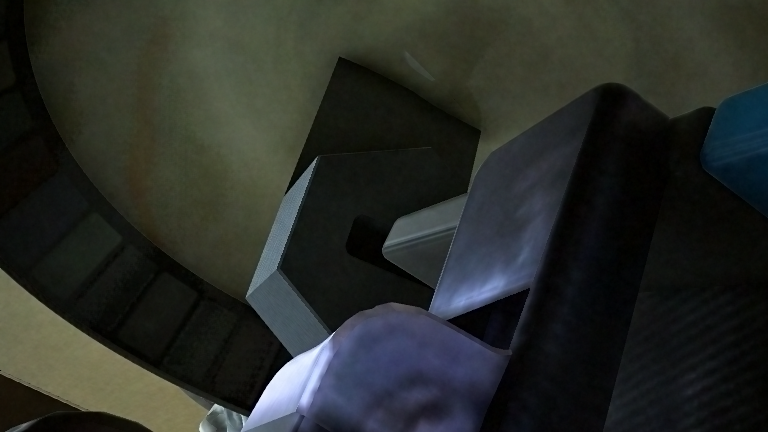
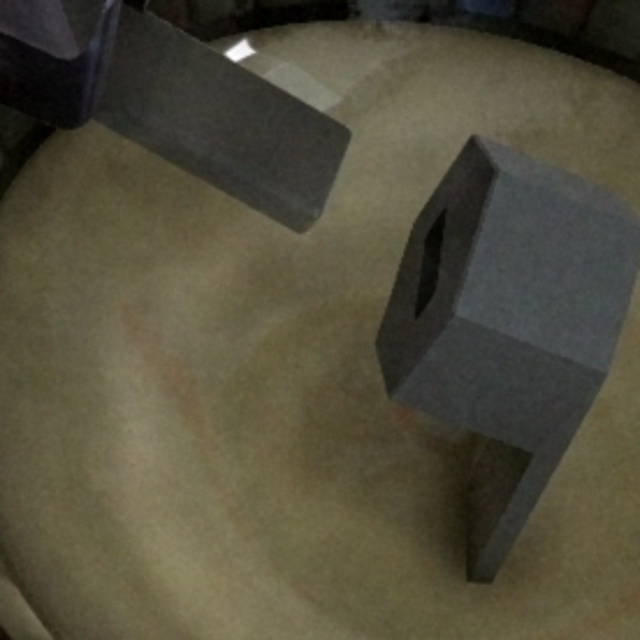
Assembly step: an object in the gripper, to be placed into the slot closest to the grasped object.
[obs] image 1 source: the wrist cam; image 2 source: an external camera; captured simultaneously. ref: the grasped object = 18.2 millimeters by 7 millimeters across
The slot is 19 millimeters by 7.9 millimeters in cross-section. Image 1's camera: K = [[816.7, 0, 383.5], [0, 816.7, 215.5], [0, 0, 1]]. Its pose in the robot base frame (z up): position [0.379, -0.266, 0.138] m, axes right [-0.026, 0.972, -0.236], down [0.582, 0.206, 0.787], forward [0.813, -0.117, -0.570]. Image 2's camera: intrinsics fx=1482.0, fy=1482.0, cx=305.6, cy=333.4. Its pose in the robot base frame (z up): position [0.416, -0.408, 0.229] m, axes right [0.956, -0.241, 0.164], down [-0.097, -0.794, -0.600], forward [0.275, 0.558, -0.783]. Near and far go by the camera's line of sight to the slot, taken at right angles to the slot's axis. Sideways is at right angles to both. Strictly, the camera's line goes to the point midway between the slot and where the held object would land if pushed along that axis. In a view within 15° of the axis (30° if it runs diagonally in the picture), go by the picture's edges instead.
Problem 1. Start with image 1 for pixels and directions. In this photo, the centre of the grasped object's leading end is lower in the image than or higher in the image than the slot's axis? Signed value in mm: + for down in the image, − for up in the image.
4.8
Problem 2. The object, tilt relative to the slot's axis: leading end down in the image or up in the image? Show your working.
Leading end at (435, 266)
50 mm back along its center line: (682, 212)
If it were straight, that would be at (658, 143)
The difference has a component of 71.3 px down in the image
At about 10.82 px/mm, that's 71.3 / 10.82 = 6.6 mm
Its tail end leans asin(6.6 / 50) = 8° that way, so its leading end points up in the image
Answer: up
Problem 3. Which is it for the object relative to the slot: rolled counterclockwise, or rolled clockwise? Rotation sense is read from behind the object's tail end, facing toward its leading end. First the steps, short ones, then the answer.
Across its leading end, its midline runs from (425, 286) to (444, 245)
Matched to the slot, that would run from (428, 288) to (442, 244)
So it's rolled about 7° clockwise
Answer: clockwise
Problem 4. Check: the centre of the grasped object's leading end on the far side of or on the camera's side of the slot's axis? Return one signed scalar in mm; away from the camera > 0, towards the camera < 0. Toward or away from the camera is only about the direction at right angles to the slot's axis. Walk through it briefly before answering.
Image 1: leading end at (435, 266), slot at (399, 252)
Image 2: leading end at (330, 184), slot at (430, 263)
Let g be the gap along the axis, d the offset away from image 1's camera, and s the offset downward in image 1
s ≈ 4.8 mm
In image 1 it looks 3.4 mm out along the axis: 0.45 g + 0.89 d - 0.03 s = 3.4
In image 2 it looks 17.7 mm out along the axis: 0.97 g + 0.24 d + 0.03 s = 17.7
Solving: g = 19.6 mm, d = -5.9 mm
Answer: -5.9
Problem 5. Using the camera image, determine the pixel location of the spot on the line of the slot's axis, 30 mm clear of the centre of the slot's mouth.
(480, 200)
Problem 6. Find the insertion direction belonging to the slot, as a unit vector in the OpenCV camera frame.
[-0.36, 0.28, 0.89]
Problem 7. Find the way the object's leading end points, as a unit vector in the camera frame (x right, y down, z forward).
[-0.40, 0.16, 0.90]
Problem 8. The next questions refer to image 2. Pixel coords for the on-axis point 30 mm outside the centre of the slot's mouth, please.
(247, 191)
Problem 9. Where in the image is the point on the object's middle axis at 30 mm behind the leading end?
(148, 80)
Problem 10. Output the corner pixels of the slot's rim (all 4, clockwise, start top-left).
(447, 203), (435, 293), (413, 324), (425, 235)
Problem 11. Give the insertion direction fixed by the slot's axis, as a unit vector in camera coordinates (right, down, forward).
[0.92, 0.35, 0.18]
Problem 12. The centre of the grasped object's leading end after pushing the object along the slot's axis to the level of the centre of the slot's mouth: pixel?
(452, 232)
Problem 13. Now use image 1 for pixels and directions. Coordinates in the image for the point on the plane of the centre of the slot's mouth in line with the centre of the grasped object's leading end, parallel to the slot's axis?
(387, 292)
